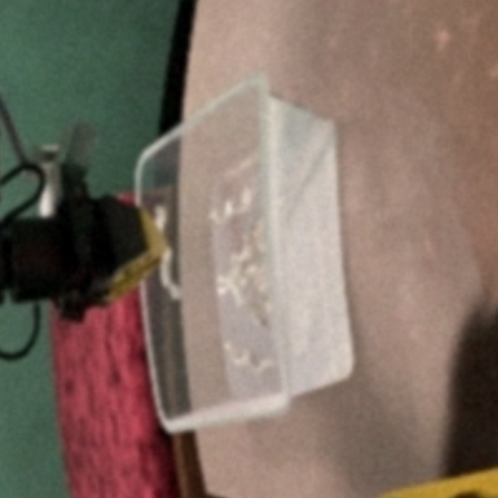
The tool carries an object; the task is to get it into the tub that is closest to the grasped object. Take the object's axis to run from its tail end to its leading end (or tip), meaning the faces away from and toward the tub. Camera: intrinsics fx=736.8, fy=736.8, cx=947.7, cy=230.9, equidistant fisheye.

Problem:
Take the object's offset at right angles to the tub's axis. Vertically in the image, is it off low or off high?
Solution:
High

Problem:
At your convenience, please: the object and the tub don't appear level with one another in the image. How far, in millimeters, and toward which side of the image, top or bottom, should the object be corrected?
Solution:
Toward the bottom, 9 mm

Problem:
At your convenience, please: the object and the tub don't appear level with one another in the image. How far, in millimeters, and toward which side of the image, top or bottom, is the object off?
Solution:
Toward the top, 9 mm

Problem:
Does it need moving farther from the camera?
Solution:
No.

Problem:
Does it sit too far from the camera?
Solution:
Yes.
